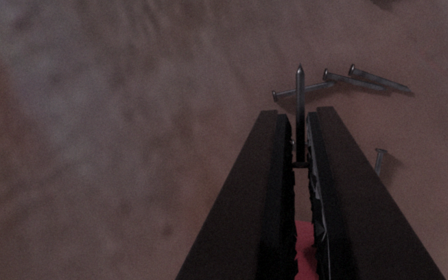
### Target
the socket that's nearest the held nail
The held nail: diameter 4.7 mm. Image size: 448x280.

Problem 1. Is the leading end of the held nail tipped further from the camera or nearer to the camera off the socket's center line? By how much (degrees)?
further, 5°
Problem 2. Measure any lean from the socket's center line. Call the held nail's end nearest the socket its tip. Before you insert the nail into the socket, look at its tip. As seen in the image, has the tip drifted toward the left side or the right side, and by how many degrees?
The left side, 8 degrees
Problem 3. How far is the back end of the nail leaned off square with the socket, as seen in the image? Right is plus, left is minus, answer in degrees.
8°
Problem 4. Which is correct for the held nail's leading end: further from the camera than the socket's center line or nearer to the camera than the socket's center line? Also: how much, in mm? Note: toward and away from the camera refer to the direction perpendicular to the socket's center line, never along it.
nearer, 3 mm
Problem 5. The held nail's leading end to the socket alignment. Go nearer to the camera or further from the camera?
further
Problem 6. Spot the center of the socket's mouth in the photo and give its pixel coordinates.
x=322, y=244
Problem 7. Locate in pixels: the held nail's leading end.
x=300, y=167
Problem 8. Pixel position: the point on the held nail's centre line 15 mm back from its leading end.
x=300, y=102
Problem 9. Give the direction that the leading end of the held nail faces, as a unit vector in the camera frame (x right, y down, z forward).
[0.00, 1.00, 0.09]
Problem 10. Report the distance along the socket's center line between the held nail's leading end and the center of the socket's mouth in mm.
20 mm
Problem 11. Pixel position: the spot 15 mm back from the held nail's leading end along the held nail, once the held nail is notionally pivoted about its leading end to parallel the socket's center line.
x=291, y=103
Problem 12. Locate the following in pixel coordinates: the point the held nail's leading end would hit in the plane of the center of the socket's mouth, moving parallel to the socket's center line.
x=312, y=249
